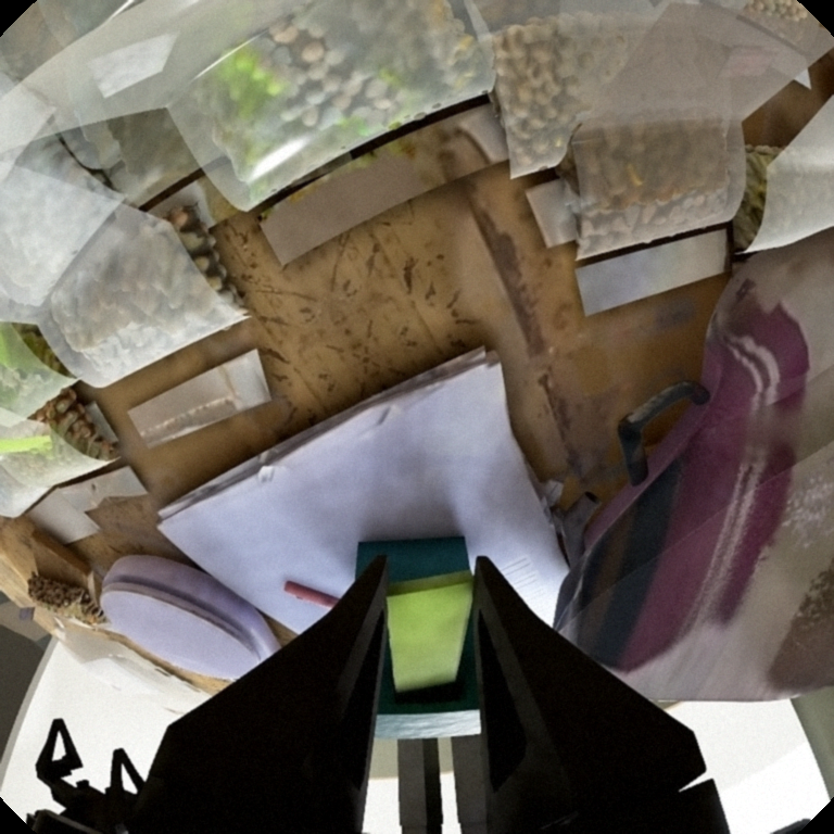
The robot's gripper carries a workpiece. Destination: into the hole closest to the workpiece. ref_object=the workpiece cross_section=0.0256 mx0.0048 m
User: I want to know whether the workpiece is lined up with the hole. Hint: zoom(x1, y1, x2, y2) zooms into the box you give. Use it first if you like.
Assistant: zoom(340, 560, 520, 740)
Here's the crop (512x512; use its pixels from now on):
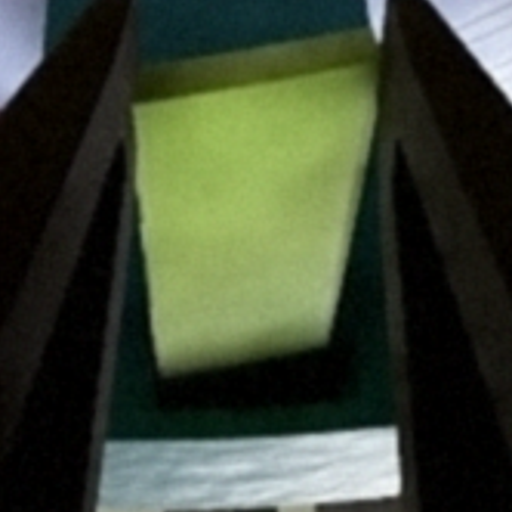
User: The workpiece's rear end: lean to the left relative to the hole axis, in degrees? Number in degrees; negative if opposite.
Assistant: -1
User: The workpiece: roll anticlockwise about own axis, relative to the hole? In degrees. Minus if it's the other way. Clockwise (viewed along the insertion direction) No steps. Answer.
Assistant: 10
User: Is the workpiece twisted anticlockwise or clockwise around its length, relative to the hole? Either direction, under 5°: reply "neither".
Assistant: anticlockwise
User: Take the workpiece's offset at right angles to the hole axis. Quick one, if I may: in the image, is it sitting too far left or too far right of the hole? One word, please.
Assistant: left
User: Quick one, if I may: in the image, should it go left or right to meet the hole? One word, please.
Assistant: right
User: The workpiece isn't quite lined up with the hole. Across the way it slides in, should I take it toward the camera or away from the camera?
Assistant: toward
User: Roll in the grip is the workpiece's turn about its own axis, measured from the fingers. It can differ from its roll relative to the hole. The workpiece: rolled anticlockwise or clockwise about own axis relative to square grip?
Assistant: anticlockwise
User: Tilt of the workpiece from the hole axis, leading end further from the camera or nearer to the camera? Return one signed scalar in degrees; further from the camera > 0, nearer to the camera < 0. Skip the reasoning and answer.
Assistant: -1
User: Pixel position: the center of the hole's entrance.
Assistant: (253,376)
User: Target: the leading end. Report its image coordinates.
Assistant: (241,349)
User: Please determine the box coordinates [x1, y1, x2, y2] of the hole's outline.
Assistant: [147, 338, 361, 411]
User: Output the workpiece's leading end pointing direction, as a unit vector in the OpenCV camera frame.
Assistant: [0.00, 0.87, 0.49]
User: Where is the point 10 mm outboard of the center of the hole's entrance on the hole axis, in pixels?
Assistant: (254,354)
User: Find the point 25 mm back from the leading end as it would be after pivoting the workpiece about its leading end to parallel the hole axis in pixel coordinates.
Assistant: (242,285)
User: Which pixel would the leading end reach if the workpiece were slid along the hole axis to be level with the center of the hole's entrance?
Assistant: (241,350)
